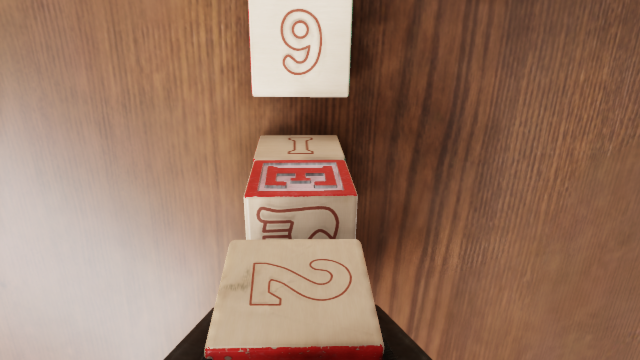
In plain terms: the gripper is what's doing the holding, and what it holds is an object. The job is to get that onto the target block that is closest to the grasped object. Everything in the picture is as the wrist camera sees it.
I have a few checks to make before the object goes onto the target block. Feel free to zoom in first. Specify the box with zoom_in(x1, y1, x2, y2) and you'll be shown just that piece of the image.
zoom_in(160, 80, 440, 360)
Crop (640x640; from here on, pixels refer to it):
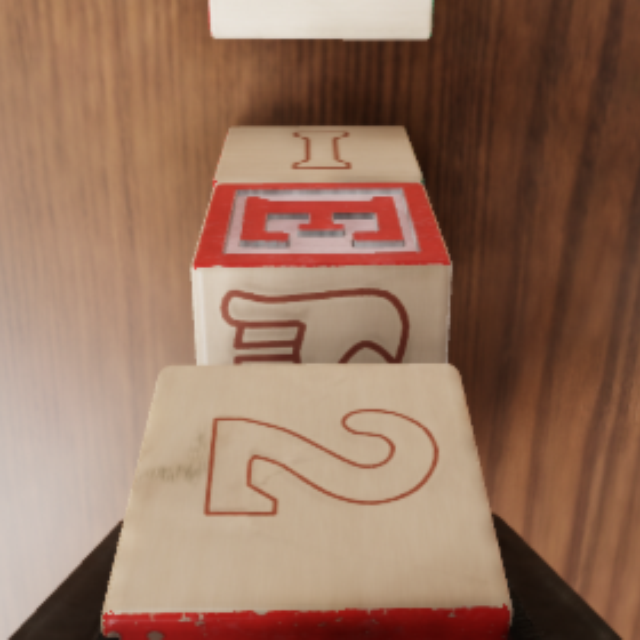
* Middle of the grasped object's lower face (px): [310, 474]
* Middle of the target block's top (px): [323, 382]
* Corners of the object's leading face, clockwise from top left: [157, 361], [460, 359], [440, 570], [177, 575]
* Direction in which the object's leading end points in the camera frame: [-0.05, -0.47, 0.88]
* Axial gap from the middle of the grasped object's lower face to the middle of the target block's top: 11.3 mm
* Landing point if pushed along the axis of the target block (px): [309, 416]

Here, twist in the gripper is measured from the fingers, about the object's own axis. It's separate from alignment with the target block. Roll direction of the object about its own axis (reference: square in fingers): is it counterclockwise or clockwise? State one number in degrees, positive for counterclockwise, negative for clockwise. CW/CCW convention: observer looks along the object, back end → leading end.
1

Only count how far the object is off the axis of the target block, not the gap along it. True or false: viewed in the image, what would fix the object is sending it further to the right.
True

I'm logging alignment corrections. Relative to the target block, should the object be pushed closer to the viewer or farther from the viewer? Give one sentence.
It should be pushed closer to the viewer.

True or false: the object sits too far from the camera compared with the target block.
True

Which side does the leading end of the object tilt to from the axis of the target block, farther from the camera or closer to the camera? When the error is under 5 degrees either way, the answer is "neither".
Closer

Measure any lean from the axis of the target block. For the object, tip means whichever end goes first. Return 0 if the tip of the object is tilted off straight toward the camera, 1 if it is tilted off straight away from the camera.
0

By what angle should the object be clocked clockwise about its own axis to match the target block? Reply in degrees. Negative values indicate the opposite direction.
-1
